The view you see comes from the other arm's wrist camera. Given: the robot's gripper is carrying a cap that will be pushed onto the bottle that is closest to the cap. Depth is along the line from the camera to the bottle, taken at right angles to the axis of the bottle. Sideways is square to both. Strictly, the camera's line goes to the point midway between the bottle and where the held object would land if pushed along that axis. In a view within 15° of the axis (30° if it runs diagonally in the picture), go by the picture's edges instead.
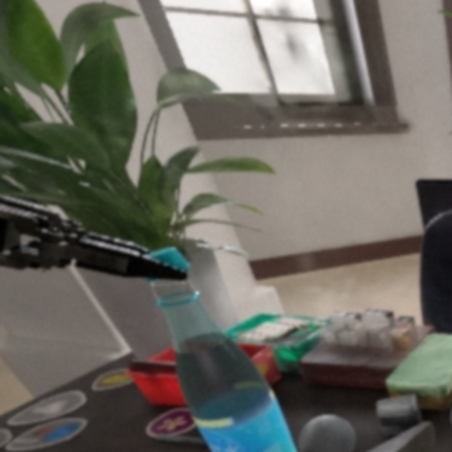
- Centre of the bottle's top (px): (168, 281)
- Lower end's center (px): (169, 273)
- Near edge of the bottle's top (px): (170, 284)
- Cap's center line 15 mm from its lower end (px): (155, 256)
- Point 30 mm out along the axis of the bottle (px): (150, 245)
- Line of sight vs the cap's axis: 82°
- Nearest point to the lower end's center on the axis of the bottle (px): (165, 274)
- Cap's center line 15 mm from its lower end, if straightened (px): (160, 256)
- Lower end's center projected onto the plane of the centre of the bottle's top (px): (173, 280)

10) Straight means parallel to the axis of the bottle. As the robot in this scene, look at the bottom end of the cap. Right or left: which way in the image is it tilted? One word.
right

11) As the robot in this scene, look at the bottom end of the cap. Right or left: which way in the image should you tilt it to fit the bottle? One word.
left
